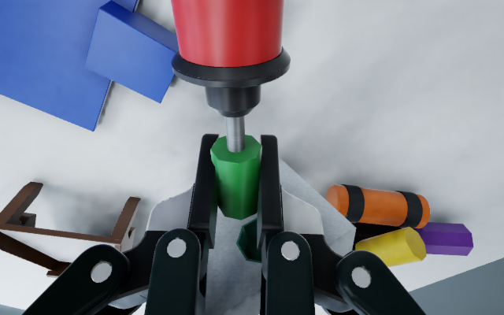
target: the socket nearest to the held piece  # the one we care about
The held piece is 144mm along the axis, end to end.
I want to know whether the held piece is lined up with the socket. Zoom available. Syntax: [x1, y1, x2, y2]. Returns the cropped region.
[120, 55, 380, 315]
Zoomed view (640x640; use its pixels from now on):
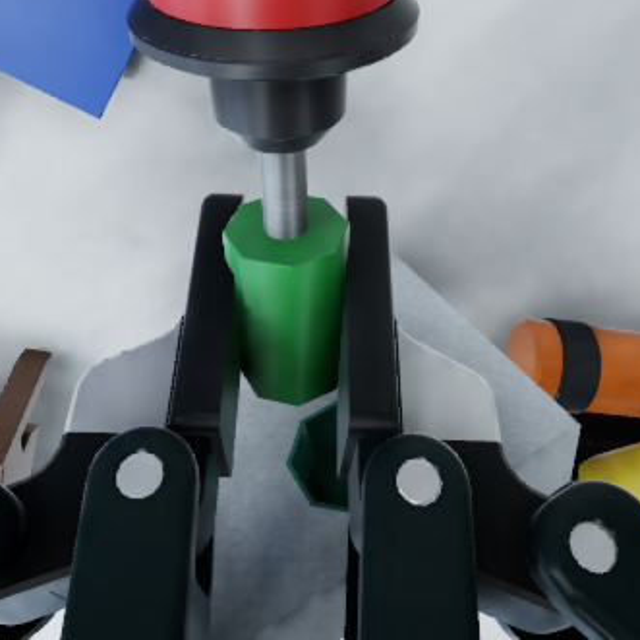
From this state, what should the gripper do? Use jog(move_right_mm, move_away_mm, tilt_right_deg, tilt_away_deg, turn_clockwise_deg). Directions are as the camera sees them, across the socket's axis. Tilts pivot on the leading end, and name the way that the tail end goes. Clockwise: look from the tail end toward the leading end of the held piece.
jog(6.4, -7.0, -8, 0, 0)
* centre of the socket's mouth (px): (353, 451)
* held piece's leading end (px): (293, 364)
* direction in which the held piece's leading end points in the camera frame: [0.01, 0.78, 0.63]
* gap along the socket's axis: 17.3 mm
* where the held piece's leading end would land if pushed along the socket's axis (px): (310, 427)
